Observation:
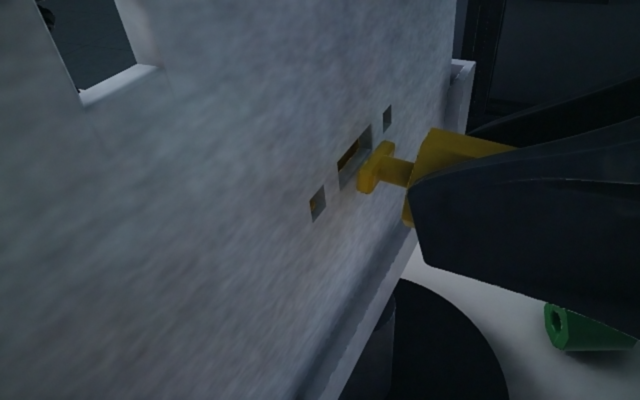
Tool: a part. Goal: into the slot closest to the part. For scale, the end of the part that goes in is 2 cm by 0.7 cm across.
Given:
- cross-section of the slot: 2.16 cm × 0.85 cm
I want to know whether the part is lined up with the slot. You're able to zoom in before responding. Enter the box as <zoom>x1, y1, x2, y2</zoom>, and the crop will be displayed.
<zoom>320, 90, 450, 220</zoom>
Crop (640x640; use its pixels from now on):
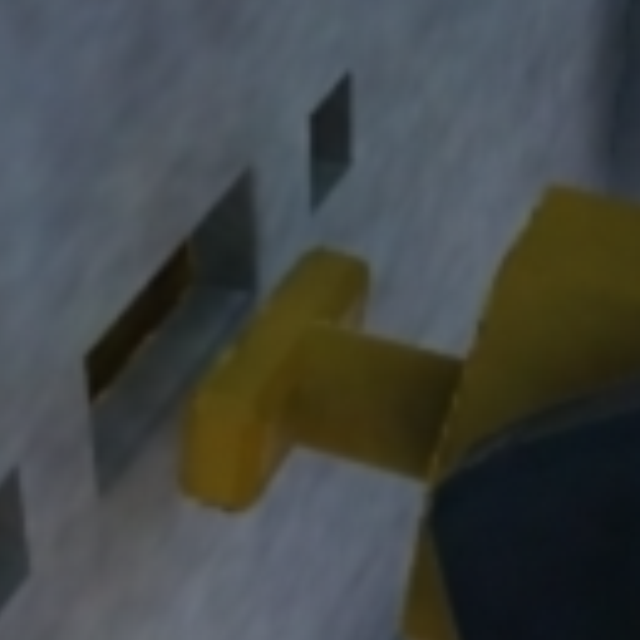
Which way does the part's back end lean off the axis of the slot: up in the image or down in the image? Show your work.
Leading end at (240, 364)
10 mm back along its center line: (414, 412)
If it were straight, that would be at (412, 399)
The difference has a component of 13.2 px down in the image
At about 18.65 px/mm, that's 13.2 / 18.65 = 0.7 mm
Its back end leans asin(0.7 / 10) = 4° that way, so its leading end points up in the image
Final answer: down
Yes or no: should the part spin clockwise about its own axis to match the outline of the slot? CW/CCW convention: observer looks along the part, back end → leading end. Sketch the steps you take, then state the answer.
Across its leading end, its midline runs from (233, 417) to (248, 309)
Matched to the slot, that would run from (235, 414) to (246, 312)
So it's rolled about 6° clockwise
Final answer: no
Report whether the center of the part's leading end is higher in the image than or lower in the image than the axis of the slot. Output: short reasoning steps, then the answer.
Leading end at (240, 364), slot at (181, 325)
Gap along the axis ≈ 4.9 mm
Pushed straight in, it lands at (160, 348)
Its miss has a component of 25.9 px down in the image
Scale that way ≈ 17.64 px/mm
Offset = 25.9 / 17.64 = 1.5 mm
Final answer: lower
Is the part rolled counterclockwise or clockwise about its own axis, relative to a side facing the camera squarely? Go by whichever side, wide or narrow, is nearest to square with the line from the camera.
counterclockwise
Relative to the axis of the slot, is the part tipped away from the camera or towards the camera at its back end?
away
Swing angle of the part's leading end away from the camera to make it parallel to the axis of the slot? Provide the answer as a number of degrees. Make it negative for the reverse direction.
7
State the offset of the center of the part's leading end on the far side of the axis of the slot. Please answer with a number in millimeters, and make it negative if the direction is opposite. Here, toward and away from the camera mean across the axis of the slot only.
-2.3
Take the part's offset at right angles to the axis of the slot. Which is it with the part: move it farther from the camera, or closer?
Move it farther from the camera, 2.3 mm.
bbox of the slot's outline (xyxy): [91, 170, 257, 493]
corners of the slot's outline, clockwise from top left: (253, 170), (257, 296), (104, 493), (91, 360)
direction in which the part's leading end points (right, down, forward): [-0.90, -0.29, 0.32]
